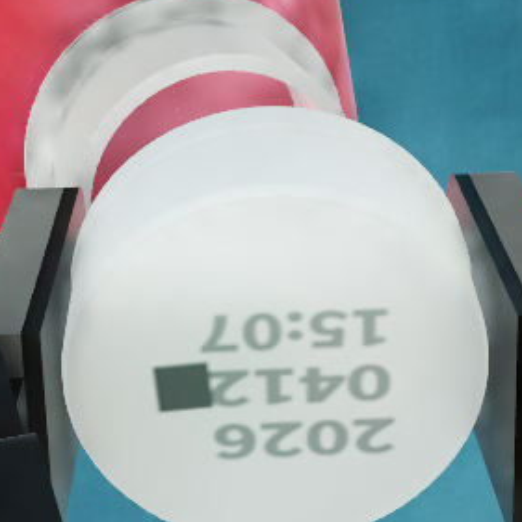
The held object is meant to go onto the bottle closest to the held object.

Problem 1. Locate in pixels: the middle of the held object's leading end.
(270, 283)

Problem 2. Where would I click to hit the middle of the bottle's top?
(221, 198)

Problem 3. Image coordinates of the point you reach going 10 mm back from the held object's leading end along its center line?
(273, 339)

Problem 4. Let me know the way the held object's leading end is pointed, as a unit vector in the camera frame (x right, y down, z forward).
[-0.04, -0.40, 0.91]

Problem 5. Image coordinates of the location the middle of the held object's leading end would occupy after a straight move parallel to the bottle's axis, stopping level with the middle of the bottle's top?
(224, 216)

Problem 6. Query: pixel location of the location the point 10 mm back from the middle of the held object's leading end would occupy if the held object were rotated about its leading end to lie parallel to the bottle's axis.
(298, 325)

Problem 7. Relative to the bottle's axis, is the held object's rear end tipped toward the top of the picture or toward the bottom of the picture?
down

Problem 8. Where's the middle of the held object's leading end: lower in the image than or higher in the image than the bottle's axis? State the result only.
lower

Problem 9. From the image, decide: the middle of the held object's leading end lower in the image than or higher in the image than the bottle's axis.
lower

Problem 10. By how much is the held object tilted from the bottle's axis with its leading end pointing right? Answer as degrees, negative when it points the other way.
+14

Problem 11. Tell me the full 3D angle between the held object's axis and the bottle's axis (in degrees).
16
